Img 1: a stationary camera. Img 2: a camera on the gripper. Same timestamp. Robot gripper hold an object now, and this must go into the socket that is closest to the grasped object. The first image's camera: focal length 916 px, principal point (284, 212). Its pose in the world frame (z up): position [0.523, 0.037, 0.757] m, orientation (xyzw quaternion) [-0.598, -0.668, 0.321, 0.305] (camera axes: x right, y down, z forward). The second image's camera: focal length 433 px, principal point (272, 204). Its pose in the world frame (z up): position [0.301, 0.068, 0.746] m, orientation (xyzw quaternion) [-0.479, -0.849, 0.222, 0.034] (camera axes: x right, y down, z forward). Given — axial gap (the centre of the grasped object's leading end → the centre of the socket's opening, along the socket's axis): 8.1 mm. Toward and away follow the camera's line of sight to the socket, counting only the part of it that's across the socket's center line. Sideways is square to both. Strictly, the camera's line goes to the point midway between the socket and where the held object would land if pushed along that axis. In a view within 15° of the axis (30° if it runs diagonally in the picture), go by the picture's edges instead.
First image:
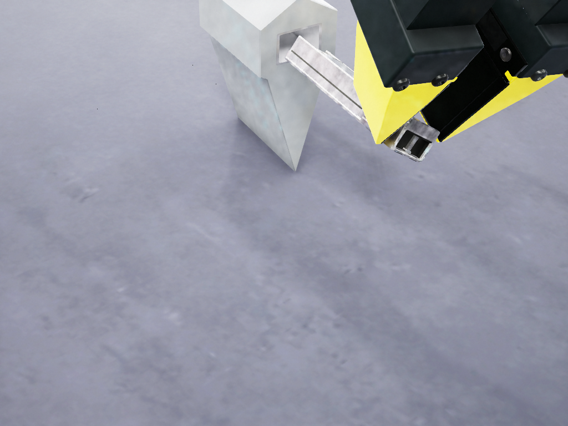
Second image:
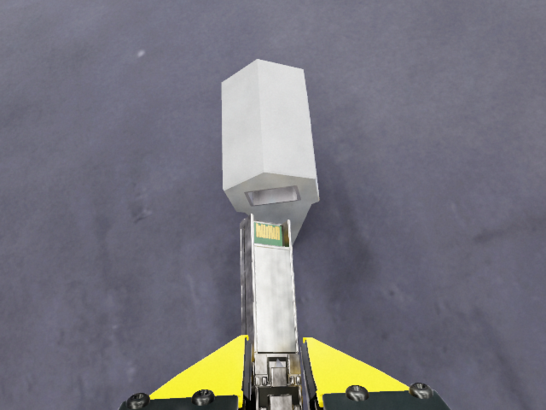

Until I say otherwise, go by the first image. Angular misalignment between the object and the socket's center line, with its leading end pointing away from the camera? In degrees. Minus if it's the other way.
0

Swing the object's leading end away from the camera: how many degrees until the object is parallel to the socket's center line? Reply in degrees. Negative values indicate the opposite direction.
0

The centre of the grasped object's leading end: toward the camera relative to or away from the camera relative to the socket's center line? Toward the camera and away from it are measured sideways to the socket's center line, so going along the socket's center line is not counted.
Toward

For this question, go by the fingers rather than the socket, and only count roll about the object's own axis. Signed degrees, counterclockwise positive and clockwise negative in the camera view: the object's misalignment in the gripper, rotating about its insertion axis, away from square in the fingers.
-27°

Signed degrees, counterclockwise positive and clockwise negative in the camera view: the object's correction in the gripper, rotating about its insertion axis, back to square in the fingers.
27°

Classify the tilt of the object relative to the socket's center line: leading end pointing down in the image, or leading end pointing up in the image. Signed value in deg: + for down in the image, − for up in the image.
-1

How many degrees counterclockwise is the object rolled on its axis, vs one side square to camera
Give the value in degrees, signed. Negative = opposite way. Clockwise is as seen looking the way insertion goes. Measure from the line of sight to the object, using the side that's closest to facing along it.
+8

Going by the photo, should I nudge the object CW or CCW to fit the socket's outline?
Nudge it 37° CCW.

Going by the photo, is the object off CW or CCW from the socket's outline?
It's off 37° CW.
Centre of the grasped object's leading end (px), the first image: (305, 53)
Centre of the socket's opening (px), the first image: (299, 44)
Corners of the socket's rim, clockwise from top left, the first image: (279, 35), (319, 24), (318, 52), (278, 63)
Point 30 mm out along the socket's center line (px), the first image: (352, 85)
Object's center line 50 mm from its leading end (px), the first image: (400, 131)
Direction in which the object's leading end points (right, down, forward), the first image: [-0.50, -0.54, 0.68]
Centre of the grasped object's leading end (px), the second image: (265, 219)
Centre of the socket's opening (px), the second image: (273, 196)
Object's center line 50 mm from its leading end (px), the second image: (272, 396)
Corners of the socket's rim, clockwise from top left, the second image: (247, 192), (294, 186), (298, 199), (253, 205)
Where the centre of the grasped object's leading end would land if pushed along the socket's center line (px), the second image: (263, 195)
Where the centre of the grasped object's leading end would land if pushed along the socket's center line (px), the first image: (291, 43)
